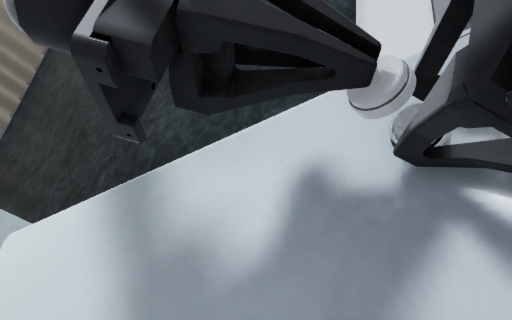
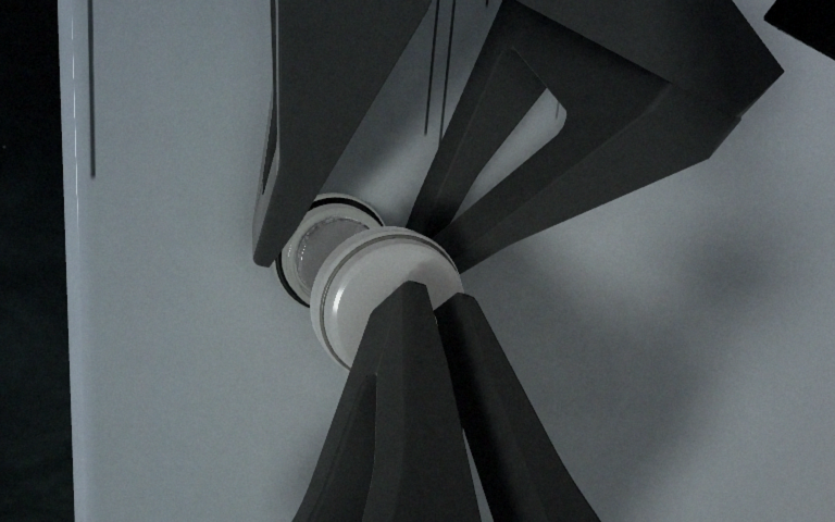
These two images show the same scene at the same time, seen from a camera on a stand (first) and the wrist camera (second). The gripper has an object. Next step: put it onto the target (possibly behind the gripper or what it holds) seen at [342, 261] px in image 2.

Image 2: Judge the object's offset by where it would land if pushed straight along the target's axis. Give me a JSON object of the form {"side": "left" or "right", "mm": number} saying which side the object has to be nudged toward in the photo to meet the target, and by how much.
{"side": "left", "mm": 1.0}
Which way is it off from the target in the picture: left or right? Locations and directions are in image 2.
Right
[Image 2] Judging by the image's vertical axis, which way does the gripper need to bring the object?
Up
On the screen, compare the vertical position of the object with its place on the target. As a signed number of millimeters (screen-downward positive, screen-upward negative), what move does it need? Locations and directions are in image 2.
-1.7 mm
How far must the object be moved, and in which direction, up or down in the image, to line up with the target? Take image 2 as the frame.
1.7 mm up
